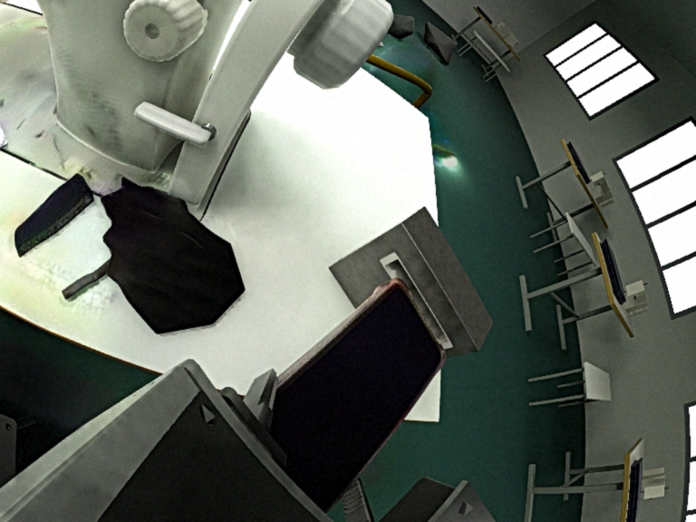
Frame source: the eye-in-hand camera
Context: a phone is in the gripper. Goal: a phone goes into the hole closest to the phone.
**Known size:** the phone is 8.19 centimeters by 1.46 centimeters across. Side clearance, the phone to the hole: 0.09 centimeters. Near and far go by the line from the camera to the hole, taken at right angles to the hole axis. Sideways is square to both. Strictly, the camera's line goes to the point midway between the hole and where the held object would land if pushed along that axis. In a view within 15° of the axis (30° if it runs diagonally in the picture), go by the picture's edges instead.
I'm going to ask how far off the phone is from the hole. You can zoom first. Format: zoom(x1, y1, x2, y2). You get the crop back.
zoom(200, 152, 570, 522)
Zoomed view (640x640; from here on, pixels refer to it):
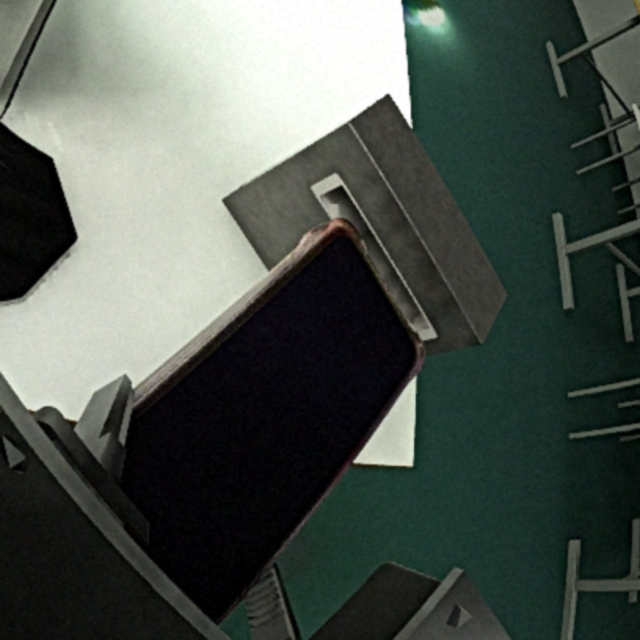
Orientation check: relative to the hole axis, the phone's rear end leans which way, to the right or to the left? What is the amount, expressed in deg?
Left, 0.2°
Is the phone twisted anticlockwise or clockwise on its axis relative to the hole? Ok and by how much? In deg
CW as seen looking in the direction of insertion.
Clockwise, 1.4°
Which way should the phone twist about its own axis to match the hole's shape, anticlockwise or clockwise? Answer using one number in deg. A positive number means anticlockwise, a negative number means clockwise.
1.4
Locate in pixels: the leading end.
[379, 288]
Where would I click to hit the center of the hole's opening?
[376, 263]
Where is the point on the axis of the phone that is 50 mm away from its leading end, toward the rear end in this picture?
[321, 355]
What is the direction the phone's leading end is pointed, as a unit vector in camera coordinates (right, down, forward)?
[0.60, -0.42, 0.67]
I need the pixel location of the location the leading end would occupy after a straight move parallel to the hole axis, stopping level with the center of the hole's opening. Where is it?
[392, 272]
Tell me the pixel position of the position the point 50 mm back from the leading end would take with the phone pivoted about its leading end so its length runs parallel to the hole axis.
[322, 355]
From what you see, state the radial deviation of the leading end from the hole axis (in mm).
9 mm
